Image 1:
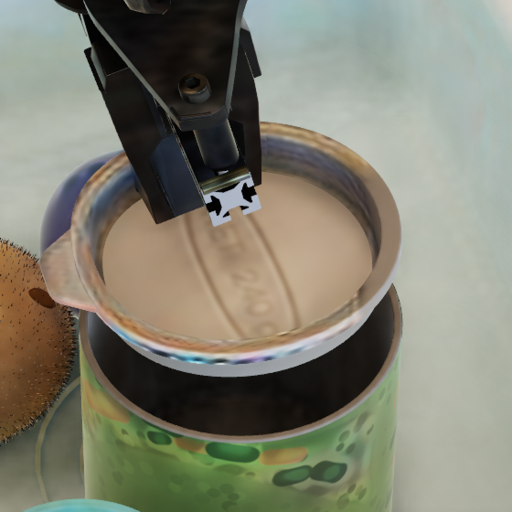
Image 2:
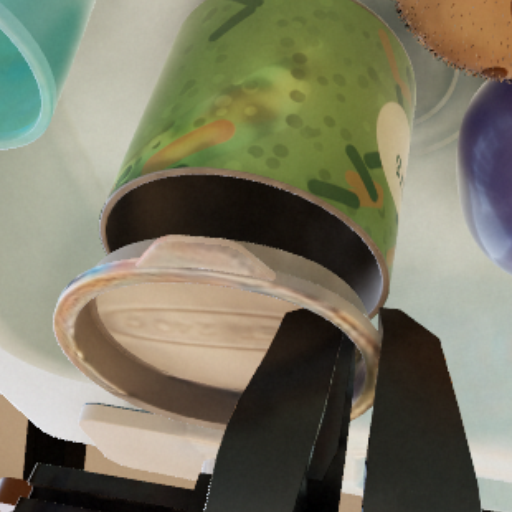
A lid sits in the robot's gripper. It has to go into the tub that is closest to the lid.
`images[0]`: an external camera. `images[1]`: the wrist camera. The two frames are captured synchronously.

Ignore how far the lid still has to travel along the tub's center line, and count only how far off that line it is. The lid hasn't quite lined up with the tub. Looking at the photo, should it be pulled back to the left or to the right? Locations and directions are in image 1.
It should be pulled back to the right.
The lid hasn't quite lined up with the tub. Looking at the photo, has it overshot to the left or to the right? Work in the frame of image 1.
It has overshot to the left.
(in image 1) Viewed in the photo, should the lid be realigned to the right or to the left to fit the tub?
Right
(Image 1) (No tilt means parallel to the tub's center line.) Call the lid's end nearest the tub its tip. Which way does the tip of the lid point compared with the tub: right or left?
Right
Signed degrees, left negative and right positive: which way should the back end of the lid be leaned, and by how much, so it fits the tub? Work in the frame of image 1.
+4.1°
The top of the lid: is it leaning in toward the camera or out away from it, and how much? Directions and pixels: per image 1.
Out away from the camera, 3.1 degrees
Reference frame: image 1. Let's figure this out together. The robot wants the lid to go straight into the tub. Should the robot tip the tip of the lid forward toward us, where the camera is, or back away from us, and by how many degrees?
Back away from us, 3.1 degrees.
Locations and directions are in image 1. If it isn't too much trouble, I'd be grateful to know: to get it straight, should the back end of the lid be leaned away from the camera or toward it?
Toward
